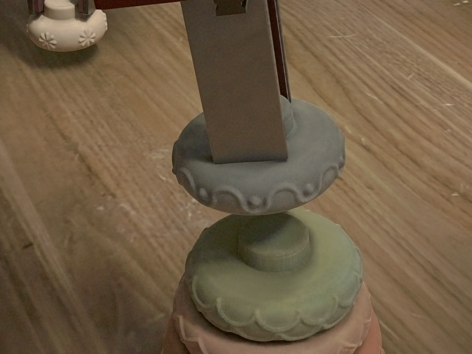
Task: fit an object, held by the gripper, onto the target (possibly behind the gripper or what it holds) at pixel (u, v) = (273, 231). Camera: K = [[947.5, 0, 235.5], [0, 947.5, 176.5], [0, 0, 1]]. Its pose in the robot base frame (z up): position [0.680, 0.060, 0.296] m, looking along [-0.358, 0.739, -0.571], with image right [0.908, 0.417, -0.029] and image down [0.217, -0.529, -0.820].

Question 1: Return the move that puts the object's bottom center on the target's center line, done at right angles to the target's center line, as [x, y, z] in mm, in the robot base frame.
[6.2, -3.2, 0.0]
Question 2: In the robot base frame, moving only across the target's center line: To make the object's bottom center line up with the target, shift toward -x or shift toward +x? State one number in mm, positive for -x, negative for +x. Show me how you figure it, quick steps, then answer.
Move to the right ≈ 4.4 mm, along [0.92, 0.40, 0.00]
Move further from the camera ≈ -5.4 mm, along [-0.40, 0.92, 0.00]
x: 4.4 × 0.92 + -5.4 × -0.4 = 6.2 mm
Answer: -6.2
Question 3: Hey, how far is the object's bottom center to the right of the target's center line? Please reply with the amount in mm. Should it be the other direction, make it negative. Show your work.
Bottom at [260, 172], target at [273, 231]
Gap along the axis ≈ 22.6 mm
Pushed straight on, it lands at [261, 222]
Its miss has a component of 12.0 px to the left
Scale that way ≈ 2.71 px/mm
Offset = 12.0 / 2.71 = 4.4 mm
Answer: -4.4
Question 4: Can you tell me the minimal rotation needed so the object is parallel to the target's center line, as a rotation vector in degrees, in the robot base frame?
[-1, 4, 0]
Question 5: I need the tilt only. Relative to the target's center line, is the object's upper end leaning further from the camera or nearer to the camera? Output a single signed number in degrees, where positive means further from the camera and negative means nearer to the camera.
0
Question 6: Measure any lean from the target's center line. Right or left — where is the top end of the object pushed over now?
It is pushed over to the left.
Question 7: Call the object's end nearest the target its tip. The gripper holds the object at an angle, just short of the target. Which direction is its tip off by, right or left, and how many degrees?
Right, 4 degrees
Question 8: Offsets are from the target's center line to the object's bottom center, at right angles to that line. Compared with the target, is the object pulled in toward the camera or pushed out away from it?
Pushed out
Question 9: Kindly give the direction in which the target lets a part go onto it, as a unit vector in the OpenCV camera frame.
[0.03, 0.82, 0.57]
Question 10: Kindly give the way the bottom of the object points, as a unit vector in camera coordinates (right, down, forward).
[0.10, 0.82, 0.56]
